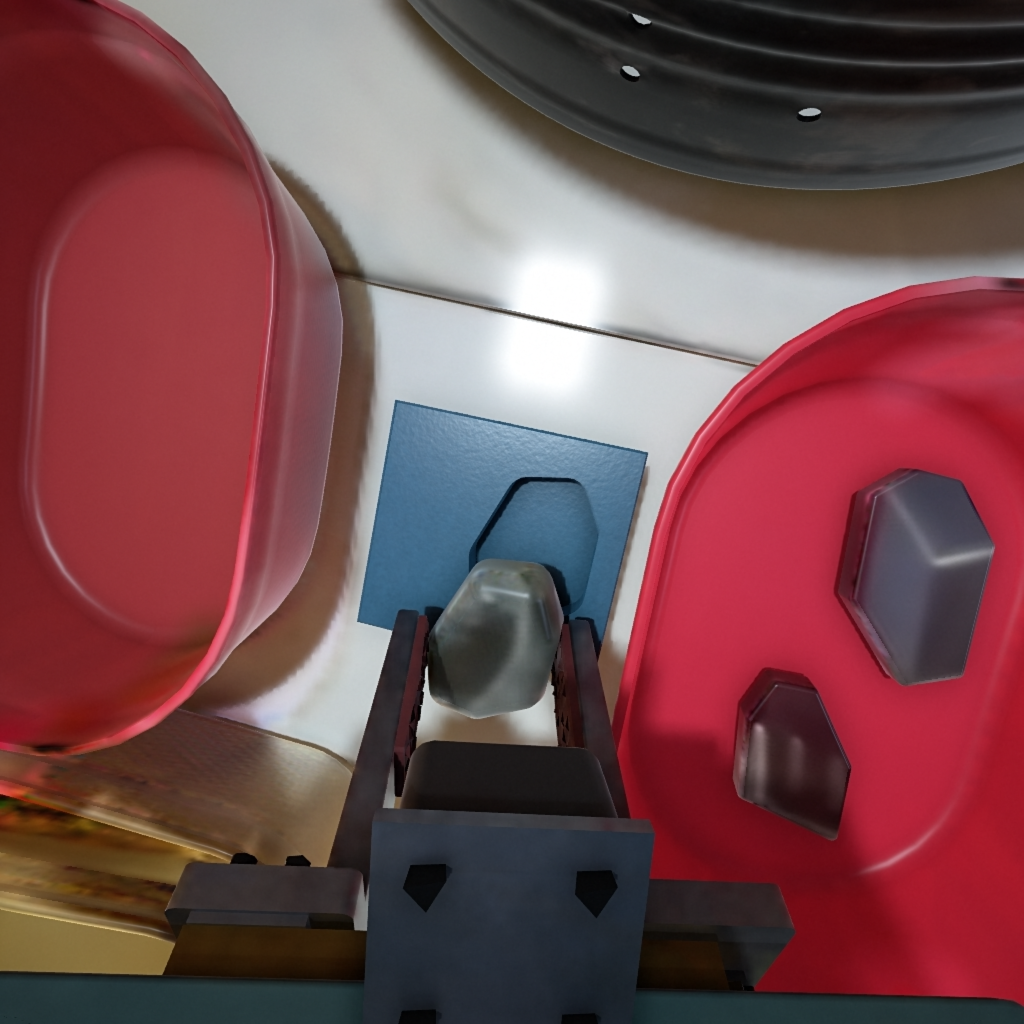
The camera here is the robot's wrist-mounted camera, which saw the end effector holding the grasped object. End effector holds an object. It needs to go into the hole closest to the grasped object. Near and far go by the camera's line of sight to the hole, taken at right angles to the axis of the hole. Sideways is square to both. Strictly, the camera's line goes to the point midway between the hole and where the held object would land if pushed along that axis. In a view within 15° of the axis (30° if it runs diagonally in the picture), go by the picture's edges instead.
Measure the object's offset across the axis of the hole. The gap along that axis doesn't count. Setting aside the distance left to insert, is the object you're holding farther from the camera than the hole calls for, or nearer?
Farther
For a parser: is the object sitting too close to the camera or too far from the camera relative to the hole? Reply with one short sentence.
It is too far from the camera.
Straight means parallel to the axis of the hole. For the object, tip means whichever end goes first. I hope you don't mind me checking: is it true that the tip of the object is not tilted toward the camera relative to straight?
No
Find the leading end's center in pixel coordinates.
[500, 621]
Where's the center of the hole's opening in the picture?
[530, 553]
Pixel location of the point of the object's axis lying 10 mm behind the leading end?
[491, 640]
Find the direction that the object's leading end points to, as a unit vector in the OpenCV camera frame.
[0.20, -0.33, 0.92]
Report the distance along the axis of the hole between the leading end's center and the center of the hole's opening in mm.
Can't tell exactly when looking along the axis: roughly 0 to 11 mm. A look from the side would settle it.
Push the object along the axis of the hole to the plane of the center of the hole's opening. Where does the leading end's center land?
[502, 616]
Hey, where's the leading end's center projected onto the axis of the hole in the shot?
[529, 556]
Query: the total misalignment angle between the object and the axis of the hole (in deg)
13 degrees
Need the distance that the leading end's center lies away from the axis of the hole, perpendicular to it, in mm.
20 mm
